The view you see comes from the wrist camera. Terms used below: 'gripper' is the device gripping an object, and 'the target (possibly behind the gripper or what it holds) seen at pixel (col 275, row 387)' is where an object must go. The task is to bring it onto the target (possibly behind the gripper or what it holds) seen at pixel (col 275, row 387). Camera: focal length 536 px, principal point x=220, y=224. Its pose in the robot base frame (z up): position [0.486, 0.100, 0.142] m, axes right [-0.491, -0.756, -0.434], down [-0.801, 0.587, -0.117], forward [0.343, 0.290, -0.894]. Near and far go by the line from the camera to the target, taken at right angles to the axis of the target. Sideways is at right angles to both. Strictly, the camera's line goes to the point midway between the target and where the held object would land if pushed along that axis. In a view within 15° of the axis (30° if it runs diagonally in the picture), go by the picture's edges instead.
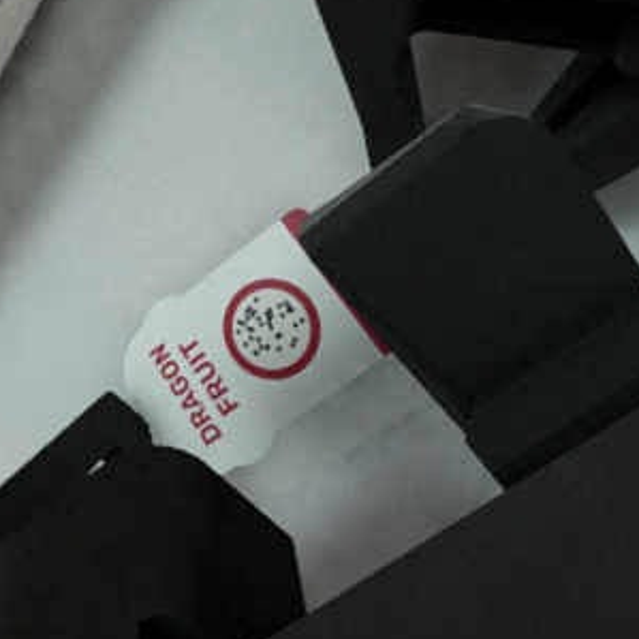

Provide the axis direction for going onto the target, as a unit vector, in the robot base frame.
[0.00, 0.00, -1.00]
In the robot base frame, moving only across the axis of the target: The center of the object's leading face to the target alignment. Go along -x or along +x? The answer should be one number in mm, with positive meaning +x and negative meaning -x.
-10.0
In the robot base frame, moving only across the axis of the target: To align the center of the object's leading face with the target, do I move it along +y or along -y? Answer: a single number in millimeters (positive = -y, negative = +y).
-5.6
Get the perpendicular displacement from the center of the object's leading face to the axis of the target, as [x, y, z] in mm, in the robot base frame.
[-10.0, 5.6, 0.0]
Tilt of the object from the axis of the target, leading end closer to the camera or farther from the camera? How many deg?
4° farther
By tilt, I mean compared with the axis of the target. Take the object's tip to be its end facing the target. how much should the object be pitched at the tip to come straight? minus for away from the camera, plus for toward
+4°
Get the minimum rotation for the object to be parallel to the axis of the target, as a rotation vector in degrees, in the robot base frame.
[-3, 6, 0]
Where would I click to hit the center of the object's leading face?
x=243, y=350
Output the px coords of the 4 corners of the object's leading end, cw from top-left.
x=106, y=358, x=300, y=203, x=408, y=341, x=187, y=492
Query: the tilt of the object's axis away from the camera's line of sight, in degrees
20
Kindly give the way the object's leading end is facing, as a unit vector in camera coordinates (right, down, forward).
[0.34, 0.07, 0.94]
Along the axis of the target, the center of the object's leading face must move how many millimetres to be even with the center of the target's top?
20.2 mm
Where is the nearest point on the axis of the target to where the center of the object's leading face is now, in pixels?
x=246, y=400
